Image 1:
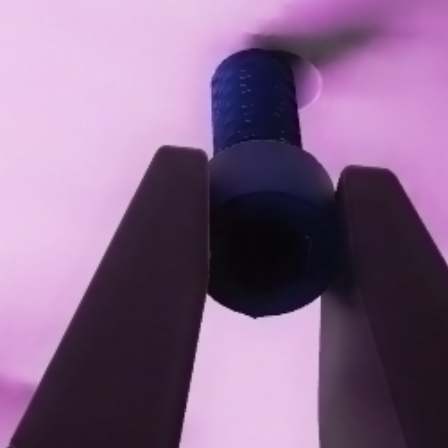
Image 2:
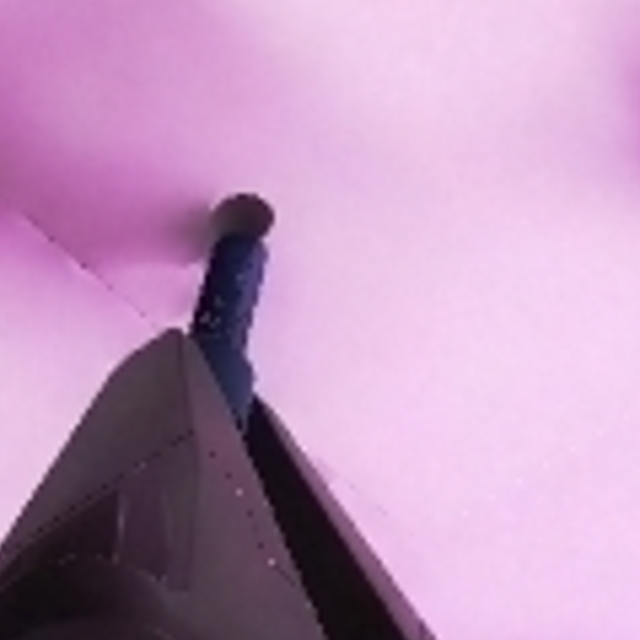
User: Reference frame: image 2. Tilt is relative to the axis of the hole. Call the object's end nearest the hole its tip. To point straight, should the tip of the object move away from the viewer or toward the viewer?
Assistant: away
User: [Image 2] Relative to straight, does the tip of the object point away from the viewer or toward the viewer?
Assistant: toward
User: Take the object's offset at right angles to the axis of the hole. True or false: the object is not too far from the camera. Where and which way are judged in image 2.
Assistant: False
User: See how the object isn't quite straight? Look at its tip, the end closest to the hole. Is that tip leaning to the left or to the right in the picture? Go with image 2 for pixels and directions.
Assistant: Right
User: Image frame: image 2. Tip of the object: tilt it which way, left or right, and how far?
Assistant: 14° to the left
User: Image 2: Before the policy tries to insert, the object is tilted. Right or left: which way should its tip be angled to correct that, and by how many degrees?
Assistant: Left, 14 degrees
